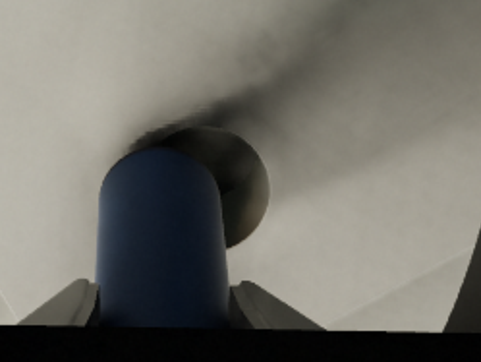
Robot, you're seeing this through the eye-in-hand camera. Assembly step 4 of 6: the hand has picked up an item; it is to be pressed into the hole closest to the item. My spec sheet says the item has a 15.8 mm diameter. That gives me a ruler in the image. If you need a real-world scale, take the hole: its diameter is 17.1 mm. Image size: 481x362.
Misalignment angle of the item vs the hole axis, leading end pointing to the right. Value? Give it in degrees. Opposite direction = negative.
1

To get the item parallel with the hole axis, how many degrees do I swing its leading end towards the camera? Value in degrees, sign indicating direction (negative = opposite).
-4

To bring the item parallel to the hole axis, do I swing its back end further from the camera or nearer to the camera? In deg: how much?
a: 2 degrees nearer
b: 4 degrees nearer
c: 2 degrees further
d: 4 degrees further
b
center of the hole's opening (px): [203, 190]
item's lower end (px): [159, 200]
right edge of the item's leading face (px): [220, 197]
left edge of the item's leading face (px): [98, 203]
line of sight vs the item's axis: 32 degrees
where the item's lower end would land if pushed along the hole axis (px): [159, 191]
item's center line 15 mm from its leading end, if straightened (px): [162, 264]
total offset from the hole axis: 5.9 mm
